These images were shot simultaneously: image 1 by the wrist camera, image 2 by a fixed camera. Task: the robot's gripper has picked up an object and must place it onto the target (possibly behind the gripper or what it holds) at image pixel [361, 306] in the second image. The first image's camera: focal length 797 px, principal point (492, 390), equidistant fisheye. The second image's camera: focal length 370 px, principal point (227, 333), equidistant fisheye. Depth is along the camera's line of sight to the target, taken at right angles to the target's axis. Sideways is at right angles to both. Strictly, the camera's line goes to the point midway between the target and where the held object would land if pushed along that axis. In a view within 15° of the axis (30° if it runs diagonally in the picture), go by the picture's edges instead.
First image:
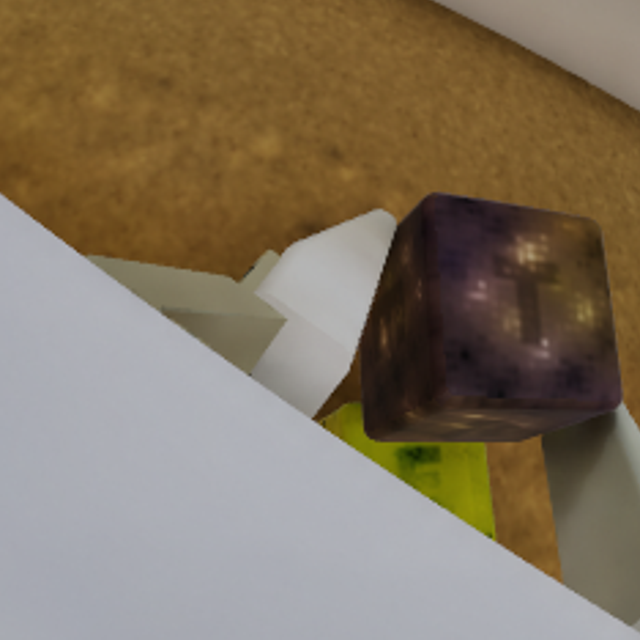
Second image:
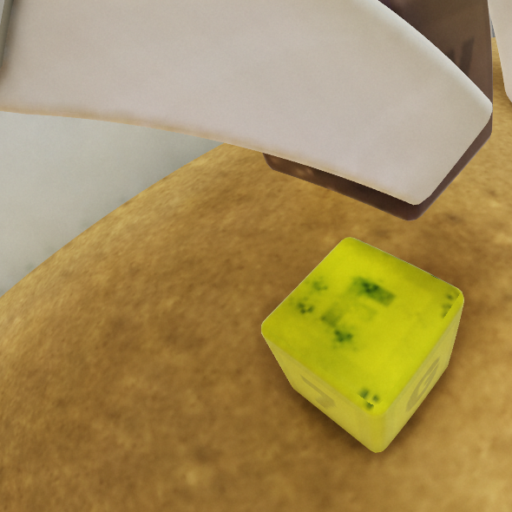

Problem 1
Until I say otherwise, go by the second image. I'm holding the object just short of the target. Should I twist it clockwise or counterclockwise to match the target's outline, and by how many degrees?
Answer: Counterclockwise, 2 degrees.
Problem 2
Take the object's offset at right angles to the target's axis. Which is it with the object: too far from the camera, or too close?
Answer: Too far from the camera, 21 mm.
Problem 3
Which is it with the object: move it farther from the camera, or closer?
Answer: Move it closer to the camera, 21 mm.
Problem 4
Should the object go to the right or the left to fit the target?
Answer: It should go to the left.
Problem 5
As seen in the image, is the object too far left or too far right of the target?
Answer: Too far right
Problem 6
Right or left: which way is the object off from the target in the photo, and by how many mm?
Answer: Right, 9 mm
